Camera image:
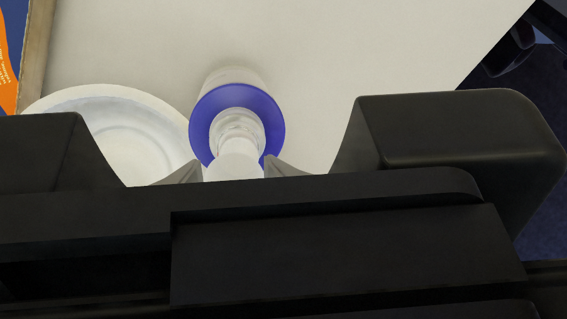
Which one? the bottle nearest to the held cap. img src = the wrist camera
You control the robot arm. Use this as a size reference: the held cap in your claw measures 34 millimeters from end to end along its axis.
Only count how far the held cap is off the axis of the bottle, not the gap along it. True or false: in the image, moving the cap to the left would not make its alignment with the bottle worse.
False

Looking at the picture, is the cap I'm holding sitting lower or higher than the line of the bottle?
lower
